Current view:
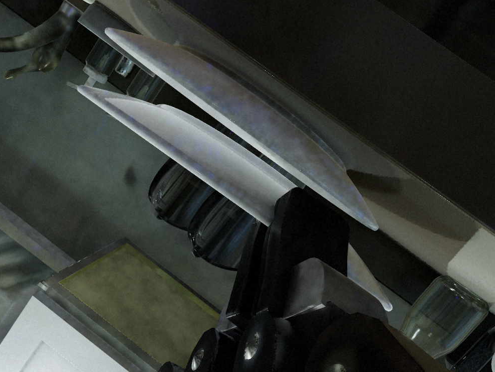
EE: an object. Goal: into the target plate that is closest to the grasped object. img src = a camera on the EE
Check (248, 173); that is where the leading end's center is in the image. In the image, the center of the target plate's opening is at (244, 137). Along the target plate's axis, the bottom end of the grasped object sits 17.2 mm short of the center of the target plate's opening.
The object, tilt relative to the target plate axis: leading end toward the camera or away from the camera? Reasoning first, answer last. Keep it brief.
If it were straight, the object would be seen about 94° from end-on
It's seen about 83° from end-on
Its back end leans 94 - 83 = 11° toward the camera, so its leading end points away from the camera
So: Away
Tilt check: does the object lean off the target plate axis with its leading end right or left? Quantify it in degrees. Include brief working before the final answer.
Leading end at (248, 173)
20 mm back along its center line: (230, 199)
If it were straight, that would be at (230, 198)
The difference has a component of 0.2 px right
At about 1.55 px/mm, that's 0.2 / 1.55 = 0.1 mm
Its back end leans asin(0.1 / 20) = 0° that way
So: 0°
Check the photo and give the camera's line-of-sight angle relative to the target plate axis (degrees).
89
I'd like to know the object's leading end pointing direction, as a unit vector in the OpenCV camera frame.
[0.58, -0.81, 0.08]
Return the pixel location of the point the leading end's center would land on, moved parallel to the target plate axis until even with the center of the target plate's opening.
(264, 152)
